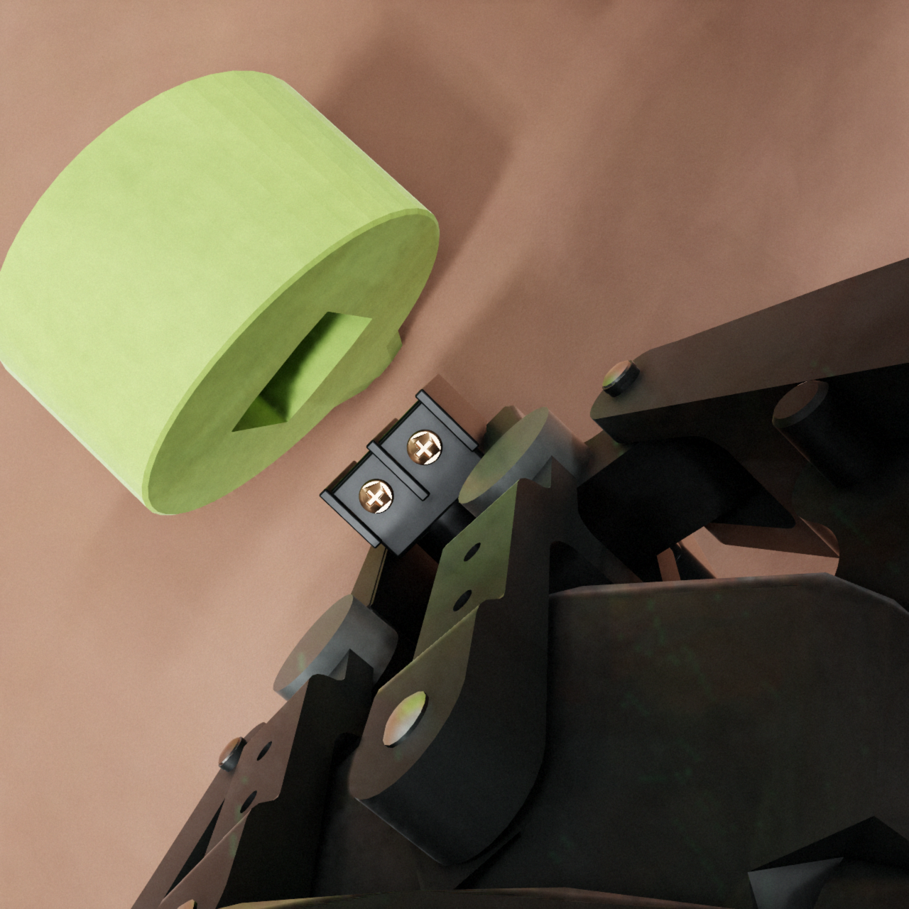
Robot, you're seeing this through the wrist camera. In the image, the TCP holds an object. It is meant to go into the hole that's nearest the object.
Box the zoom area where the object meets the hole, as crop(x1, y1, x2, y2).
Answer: crop(190, 200, 620, 630)
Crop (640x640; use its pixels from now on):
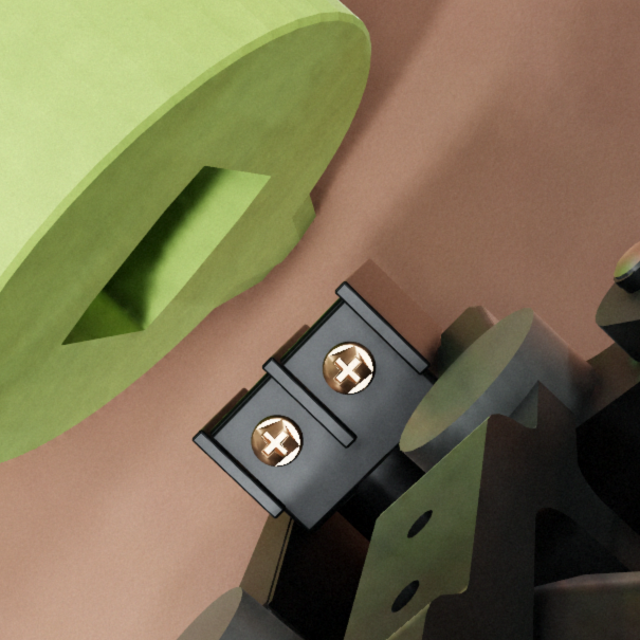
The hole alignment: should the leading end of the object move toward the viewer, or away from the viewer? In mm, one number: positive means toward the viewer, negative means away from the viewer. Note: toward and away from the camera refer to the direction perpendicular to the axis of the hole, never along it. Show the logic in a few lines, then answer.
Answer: Leading end at [284, 343], hole at [171, 256]
Gap along the axis ≈ 19.5 mm
Pushed straight in, it lands at [172, 238]
Its miss has a component of 11.9 px toward the viewer
Scale that way ≈ 2.28 px/mm
Offset = 11.9 / 2.28 = 5.2 mm
Answer: -5.2
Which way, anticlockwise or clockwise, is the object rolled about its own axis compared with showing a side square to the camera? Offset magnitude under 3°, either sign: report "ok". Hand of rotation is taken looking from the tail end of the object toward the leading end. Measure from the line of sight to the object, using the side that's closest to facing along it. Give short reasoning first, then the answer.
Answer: Across its leading end, its midline runs from [214, 416] to [357, 267]
Square to the camera, that would run from [209, 420] to [358, 266]
So it's rolled about 15° anticlockwise
Answer: anticlockwise
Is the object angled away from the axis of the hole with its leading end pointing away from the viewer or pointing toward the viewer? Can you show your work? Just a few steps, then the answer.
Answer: If it were straight, the object would be seen about 80° from end-on
It's seen about 90° from end-on
Its tail end leans 90 - 80 = 10° away from the viewer, so its leading end points toward the viewer
Answer: toward
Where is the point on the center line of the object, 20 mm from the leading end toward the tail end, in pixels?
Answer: [399, 454]
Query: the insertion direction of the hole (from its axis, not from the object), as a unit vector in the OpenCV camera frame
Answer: [-0.73, -0.68, 0.08]
